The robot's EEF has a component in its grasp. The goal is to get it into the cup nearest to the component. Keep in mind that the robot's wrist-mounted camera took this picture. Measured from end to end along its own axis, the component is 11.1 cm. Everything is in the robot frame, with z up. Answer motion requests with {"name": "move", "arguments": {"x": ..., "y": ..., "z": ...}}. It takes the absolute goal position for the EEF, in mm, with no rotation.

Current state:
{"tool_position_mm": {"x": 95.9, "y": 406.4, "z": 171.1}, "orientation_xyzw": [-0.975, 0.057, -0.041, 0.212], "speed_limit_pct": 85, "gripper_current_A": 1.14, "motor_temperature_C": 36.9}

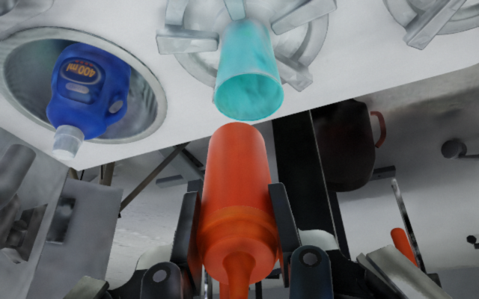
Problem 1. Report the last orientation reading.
[-0.975, 0.057, -0.041, 0.212]
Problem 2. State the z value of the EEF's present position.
171.1 mm
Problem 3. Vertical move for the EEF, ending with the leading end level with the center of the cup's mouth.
{"name": "move", "arguments": {"x": 95.9, "y": 406.4, "z": 135.9}}
